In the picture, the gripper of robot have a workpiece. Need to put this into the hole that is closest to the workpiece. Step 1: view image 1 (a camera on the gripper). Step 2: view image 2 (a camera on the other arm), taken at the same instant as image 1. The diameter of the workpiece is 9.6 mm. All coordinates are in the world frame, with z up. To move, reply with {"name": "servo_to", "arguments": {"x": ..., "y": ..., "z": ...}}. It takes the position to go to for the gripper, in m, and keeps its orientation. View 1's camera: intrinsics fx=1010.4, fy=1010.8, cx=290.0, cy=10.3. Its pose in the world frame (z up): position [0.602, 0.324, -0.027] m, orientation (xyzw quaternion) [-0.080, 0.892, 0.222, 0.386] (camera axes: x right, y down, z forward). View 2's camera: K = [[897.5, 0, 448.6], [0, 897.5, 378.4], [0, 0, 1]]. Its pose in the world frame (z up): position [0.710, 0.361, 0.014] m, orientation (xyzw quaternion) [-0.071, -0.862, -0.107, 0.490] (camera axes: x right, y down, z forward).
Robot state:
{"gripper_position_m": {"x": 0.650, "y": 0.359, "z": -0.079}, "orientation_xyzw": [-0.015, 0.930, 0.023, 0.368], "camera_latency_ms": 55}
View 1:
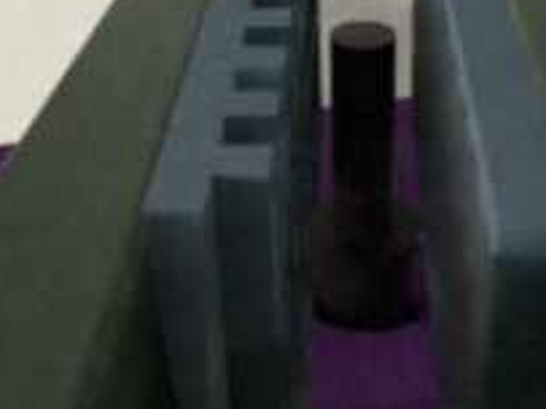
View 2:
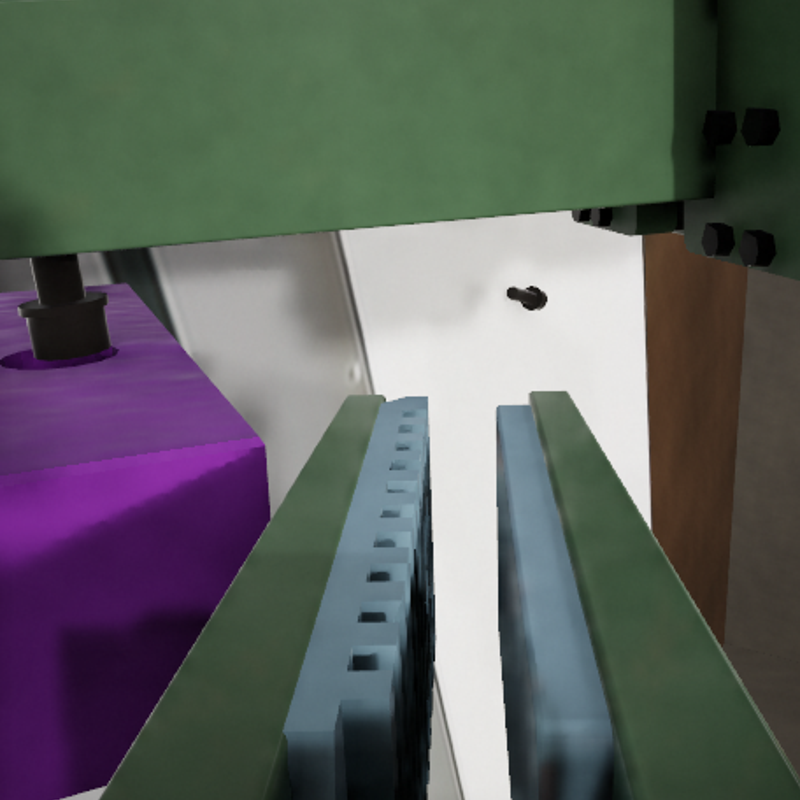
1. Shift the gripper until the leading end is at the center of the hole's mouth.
{"name": "servo_to", "arguments": {"x": 0.651, "y": 0.360, "z": -0.080}}
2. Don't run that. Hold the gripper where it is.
{"name": "servo_to", "arguments": {"x": 0.650, "y": 0.359, "z": -0.079}}
